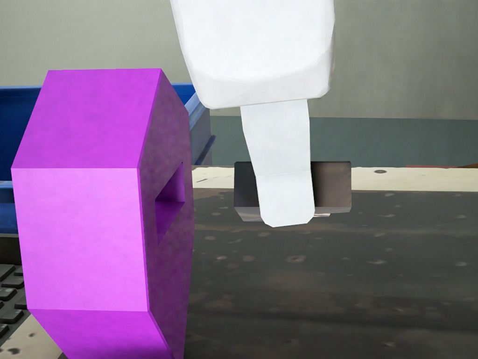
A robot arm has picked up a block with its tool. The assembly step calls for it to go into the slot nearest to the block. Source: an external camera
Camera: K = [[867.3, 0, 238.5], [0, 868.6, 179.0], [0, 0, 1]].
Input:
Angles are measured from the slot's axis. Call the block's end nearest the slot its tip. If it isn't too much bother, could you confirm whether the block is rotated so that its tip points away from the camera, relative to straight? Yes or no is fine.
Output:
No
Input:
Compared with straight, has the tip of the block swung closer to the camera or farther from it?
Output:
closer
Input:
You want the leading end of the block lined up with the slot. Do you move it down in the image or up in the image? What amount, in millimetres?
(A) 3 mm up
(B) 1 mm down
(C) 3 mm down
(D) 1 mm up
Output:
C
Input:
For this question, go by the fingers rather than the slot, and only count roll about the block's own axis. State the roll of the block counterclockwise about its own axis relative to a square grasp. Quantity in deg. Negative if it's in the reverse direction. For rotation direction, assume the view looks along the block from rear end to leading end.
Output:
-19.8
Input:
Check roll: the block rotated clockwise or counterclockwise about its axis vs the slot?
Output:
clockwise
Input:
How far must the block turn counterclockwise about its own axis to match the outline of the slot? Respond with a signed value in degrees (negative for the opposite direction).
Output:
25.2
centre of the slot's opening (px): (171, 200)
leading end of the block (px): (239, 193)
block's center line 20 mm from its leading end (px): (292, 193)
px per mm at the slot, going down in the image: 2.7
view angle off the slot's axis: 77.6°
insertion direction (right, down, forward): [-0.99, 0.00, 0.14]
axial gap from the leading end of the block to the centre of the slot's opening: 26 mm
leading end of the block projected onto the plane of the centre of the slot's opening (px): (171, 193)
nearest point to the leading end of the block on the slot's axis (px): (238, 201)
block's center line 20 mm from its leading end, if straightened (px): (292, 193)
